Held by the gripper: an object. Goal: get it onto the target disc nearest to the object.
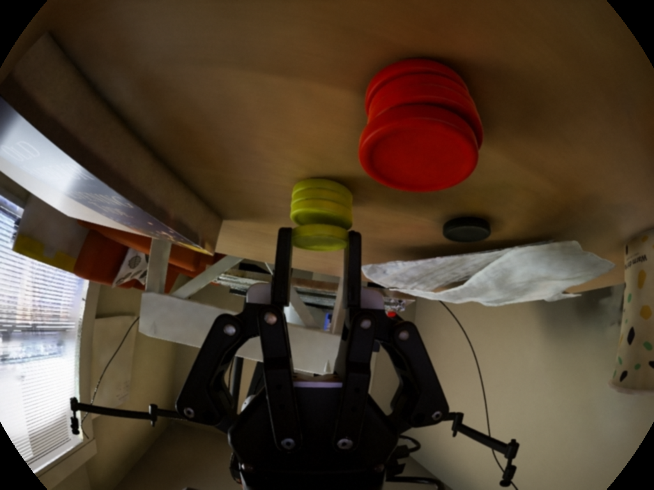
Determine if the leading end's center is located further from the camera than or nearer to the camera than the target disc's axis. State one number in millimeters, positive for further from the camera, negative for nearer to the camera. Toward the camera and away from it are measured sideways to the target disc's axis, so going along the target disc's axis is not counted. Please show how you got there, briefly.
Leading end at (319, 233), target disc at (320, 222)
Gap along the axis ≈ 3.9 mm
Pushed straight on, it lands at (321, 226)
Its miss has a component of 3.9 px further from the camera
Scale that way ≈ 0.68 px/mm
Offset = 3.9 / 0.68 = 5.7 mm
So: 5.7
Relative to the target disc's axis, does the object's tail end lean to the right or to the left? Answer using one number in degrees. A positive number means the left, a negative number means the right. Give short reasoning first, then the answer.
Leading end at (319, 233)
10 mm back along its center line: (319, 252)
If it were straight, that would be at (316, 252)
The difference has a component of 2.3 px to the right
At about 1.96 px/mm, that's 2.3 / 1.96 = 1.2 mm
Its tail end leans asin(1.2 / 10) = 7° that way, so its leading end points to the left
So: -7
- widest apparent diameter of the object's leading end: 61 px
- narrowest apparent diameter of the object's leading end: 19 px
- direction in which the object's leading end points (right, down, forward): [0.03, -0.96, 0.27]
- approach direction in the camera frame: [0.14, -0.95, 0.28]
